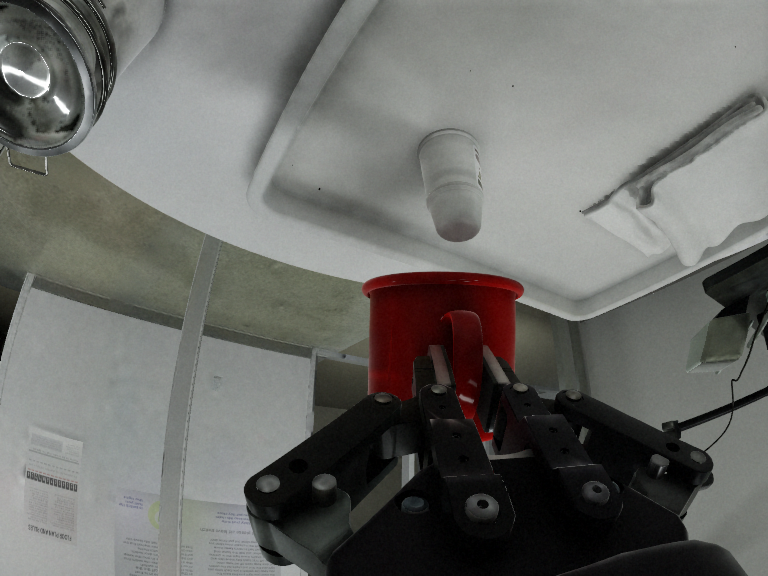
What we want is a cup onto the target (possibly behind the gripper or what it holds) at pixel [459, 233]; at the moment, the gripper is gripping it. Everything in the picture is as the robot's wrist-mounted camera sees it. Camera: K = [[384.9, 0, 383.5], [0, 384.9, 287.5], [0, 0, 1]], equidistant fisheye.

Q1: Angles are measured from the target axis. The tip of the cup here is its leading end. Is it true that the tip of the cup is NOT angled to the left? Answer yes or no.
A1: yes
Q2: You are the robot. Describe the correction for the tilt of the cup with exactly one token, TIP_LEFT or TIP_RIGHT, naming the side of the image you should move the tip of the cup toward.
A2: TIP_LEFT
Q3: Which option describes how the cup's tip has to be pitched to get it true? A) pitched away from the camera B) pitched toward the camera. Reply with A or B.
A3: A
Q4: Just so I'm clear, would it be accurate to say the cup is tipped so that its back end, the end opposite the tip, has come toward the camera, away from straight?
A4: No
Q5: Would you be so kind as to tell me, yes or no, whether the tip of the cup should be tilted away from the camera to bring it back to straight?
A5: Yes
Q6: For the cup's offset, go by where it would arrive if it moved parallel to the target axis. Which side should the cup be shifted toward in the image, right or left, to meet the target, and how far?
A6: Right, 12.3 mm
